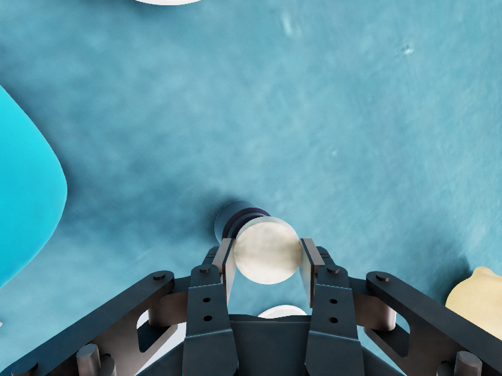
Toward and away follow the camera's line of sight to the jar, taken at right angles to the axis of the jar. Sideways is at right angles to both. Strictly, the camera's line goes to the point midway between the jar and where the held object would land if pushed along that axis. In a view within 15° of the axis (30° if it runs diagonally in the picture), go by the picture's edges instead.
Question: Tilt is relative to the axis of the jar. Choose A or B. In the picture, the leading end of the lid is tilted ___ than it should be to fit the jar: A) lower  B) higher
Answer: B
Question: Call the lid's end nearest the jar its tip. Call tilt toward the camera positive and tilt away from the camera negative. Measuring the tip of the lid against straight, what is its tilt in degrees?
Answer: -16°
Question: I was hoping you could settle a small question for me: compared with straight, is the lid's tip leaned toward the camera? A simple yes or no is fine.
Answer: No
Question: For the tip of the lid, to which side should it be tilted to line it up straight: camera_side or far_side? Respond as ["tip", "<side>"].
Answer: ["tip", "camera_side"]
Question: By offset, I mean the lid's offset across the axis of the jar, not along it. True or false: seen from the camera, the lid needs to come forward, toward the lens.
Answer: True
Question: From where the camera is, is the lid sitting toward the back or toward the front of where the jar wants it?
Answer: back
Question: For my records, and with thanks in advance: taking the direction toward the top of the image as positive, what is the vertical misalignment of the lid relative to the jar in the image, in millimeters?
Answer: +2 mm
